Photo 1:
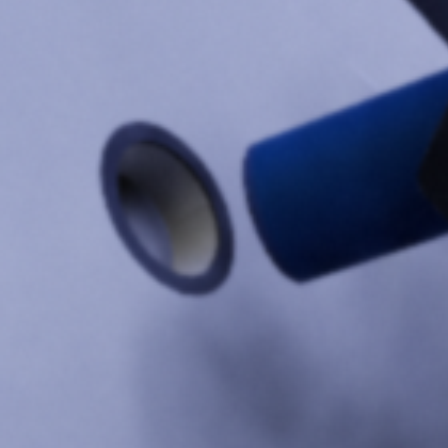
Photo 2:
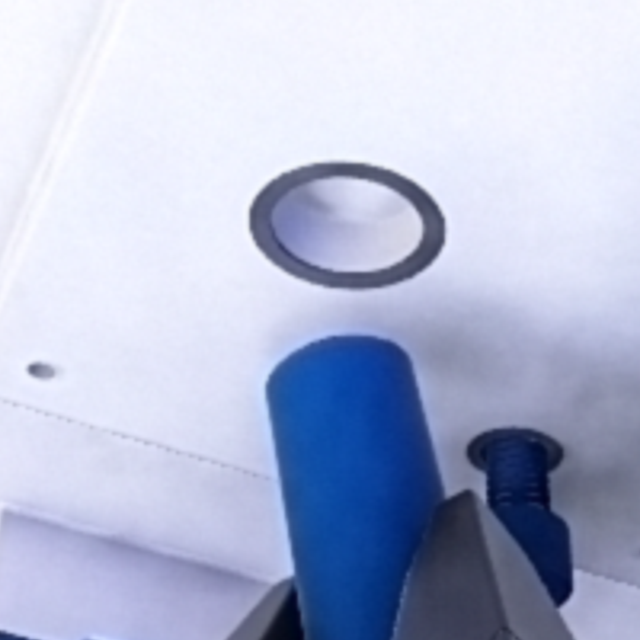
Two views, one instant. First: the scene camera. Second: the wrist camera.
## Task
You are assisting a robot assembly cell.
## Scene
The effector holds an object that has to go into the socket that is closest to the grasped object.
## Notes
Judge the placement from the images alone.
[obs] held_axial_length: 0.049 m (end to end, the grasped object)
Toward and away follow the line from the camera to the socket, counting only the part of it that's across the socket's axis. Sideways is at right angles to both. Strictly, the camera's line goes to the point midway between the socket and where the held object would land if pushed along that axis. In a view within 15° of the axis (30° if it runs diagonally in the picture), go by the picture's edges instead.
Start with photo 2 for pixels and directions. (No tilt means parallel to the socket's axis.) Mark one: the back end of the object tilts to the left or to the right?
right
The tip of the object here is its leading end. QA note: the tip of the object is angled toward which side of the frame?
Left
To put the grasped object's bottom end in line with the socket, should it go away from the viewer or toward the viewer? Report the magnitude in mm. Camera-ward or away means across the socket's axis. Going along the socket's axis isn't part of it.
Toward, 7.2 mm
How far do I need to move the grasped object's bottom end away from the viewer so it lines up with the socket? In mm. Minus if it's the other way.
-7.2
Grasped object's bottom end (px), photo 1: (275, 214)
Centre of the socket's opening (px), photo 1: (170, 207)
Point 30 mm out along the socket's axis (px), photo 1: (375, 95)
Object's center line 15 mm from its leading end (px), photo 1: (402, 168)
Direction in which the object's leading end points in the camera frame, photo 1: [-0.89, 0.30, 0.35]
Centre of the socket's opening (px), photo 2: (346, 228)
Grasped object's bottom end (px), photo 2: (338, 377)
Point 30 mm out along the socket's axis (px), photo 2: (326, 471)
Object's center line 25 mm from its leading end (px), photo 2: (385, 600)
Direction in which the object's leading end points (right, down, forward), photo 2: [-0.15, -0.66, 0.74]
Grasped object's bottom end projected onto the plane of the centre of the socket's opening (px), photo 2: (347, 269)
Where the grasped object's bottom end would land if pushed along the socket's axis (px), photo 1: (179, 263)
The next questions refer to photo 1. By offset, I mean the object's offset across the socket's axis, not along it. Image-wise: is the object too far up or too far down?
Too far down
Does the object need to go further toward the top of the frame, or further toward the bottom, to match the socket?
Further toward the top
